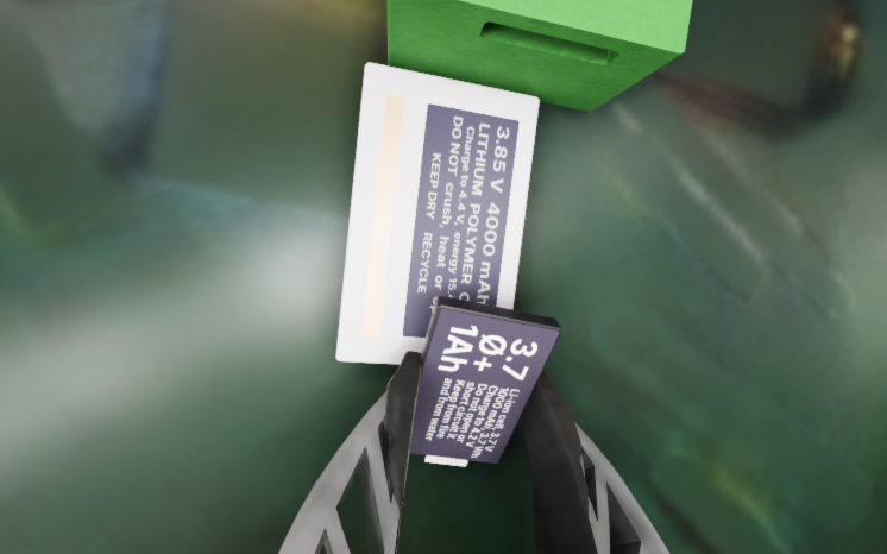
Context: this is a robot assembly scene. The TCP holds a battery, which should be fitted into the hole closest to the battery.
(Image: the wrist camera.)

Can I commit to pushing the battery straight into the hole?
No. Swing the battery's back end 12.3° to the right and 18.9° nearer to the camera, pivoting on its leading end. Shift the battery 3 mm to the right. Then slide it straight in.
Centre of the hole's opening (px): (550, 44)
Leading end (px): (501, 311)
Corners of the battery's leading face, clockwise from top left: (437, 293), (557, 317), (564, 329), (438, 304)
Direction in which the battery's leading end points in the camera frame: [0.26, -0.88, -0.40]
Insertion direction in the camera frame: [0.12, -0.99, -0.06]
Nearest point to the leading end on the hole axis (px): (514, 313)
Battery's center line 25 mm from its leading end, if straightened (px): (488, 409)
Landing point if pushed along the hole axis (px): (536, 43)
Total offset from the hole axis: 3 mm
